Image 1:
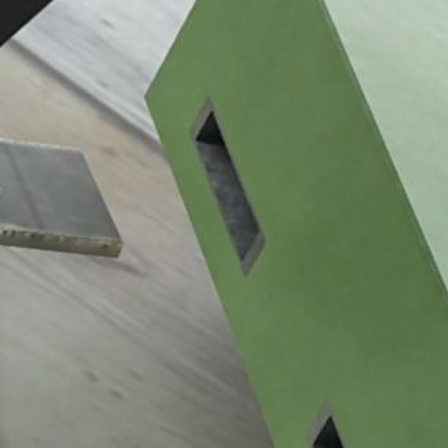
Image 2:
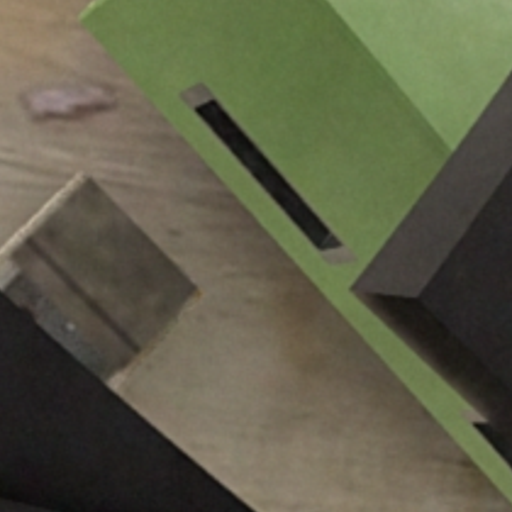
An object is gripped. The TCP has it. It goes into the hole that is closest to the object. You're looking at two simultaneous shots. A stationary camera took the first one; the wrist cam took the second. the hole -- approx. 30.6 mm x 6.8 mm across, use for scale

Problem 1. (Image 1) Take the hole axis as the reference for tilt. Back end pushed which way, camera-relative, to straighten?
Toward the camera.
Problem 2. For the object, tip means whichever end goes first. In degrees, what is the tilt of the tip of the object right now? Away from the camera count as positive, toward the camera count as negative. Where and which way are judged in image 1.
-3°
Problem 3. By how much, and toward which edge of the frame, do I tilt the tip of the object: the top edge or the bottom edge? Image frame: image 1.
3° toward the bottom edge
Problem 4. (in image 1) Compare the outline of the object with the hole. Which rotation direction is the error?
Counterclockwise
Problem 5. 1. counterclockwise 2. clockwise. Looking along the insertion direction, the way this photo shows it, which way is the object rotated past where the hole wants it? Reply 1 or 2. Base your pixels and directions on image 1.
1
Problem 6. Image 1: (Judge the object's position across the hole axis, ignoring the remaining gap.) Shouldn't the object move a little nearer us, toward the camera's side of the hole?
Yes
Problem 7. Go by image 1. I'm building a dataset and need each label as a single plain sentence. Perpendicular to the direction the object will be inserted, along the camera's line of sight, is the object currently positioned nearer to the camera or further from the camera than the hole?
It is positioned further from the camera.
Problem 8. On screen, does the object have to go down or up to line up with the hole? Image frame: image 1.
Up
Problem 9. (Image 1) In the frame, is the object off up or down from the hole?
down
